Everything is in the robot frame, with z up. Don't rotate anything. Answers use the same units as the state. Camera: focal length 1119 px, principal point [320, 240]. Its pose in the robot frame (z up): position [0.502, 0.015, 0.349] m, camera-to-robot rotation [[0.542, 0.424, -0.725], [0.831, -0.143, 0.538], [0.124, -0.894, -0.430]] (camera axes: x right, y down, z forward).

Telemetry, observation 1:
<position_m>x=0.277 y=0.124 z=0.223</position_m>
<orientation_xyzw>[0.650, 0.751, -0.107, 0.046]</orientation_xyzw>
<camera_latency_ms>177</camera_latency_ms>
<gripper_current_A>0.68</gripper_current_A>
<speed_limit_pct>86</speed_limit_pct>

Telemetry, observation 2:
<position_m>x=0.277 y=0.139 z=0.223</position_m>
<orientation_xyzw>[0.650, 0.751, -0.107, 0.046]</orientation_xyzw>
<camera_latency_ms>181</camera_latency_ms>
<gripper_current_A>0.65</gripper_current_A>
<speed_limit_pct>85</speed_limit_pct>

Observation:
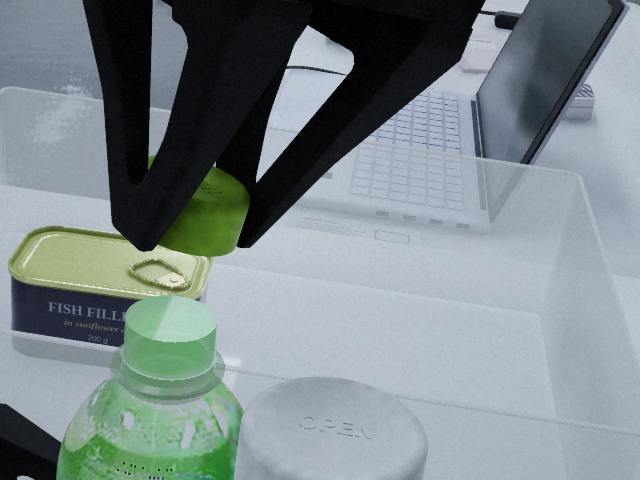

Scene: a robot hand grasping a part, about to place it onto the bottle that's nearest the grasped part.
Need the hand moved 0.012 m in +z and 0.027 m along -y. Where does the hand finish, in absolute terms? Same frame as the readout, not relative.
x=0.277 y=0.112 z=0.235

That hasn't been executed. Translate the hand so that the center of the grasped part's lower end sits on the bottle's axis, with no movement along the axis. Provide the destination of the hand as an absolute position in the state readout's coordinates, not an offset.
x=0.263 y=0.146 z=0.223

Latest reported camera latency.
181 ms
